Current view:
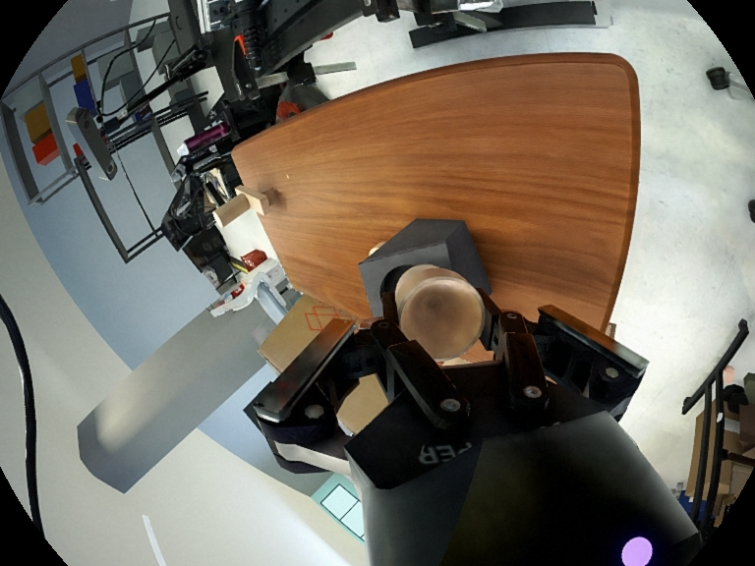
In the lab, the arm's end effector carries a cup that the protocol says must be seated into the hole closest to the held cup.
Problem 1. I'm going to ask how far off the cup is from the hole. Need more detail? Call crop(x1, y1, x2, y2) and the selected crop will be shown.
crop(320, 190, 500, 370)
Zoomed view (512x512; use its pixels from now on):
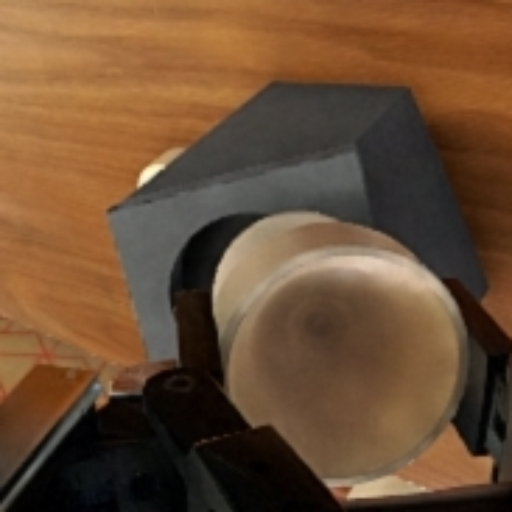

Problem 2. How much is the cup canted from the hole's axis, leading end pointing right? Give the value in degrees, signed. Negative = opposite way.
-10

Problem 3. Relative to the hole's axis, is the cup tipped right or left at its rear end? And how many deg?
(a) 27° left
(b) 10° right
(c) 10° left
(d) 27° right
b

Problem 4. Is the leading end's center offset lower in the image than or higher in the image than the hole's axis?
Higher
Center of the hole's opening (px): x=251, y=294
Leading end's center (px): x=297, y=293
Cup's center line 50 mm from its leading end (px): x=338, y=358
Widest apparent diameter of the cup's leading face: 168 px
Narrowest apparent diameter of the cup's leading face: 160 px
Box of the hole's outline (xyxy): [169, 212, 335, 372]
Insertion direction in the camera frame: [0.18, -0.22, 0.96]
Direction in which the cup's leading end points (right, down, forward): [0.01, -0.21, 0.98]

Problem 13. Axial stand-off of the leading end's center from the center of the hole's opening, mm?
Unclear from this far: about 4 to 27 mm. A closer look would help.
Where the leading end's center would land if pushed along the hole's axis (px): x=298, y=276
